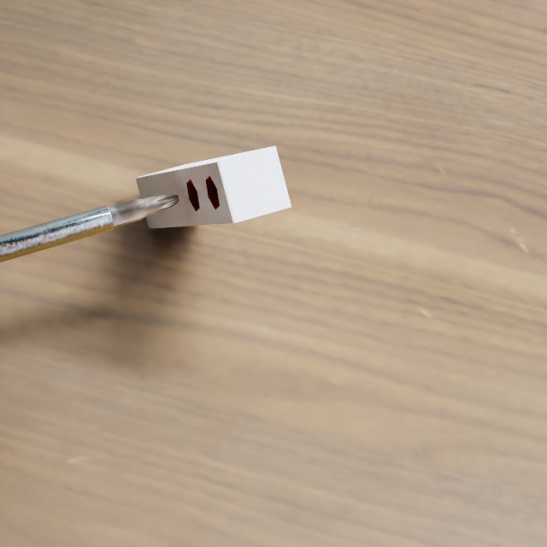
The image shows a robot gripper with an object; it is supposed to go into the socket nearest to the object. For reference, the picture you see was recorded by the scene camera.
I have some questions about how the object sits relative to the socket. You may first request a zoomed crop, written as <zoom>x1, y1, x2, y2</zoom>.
<zoom>60, 100, 220, 260</zoom>
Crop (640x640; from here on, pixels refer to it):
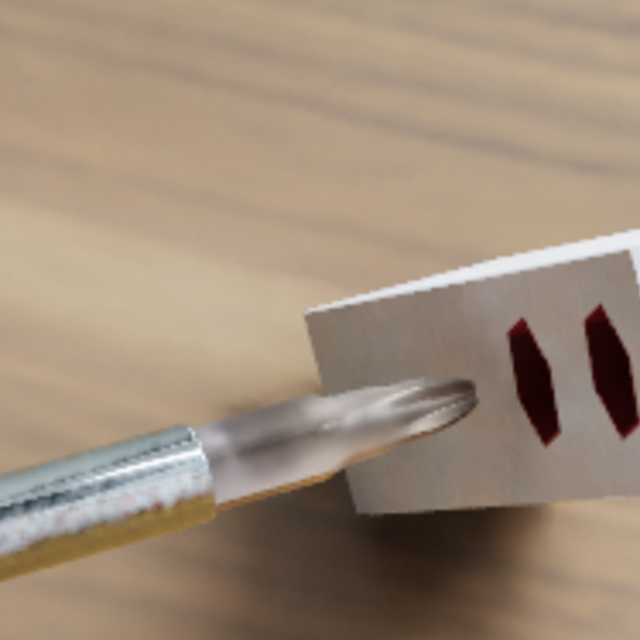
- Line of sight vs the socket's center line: 73.5°
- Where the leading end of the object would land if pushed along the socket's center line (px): (514, 380)
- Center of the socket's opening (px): (533, 382)
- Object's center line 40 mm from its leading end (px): (16, 523)
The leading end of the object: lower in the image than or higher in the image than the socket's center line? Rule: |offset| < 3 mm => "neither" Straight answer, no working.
neither
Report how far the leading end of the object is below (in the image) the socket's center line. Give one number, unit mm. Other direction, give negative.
-1
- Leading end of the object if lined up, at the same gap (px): (492, 394)
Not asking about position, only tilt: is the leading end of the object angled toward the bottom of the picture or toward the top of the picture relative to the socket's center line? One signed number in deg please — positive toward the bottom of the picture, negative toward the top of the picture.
-0.6
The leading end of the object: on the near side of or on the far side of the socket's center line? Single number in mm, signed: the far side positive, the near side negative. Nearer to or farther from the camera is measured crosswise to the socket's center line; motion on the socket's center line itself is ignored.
5
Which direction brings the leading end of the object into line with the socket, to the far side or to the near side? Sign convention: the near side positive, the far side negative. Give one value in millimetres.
5
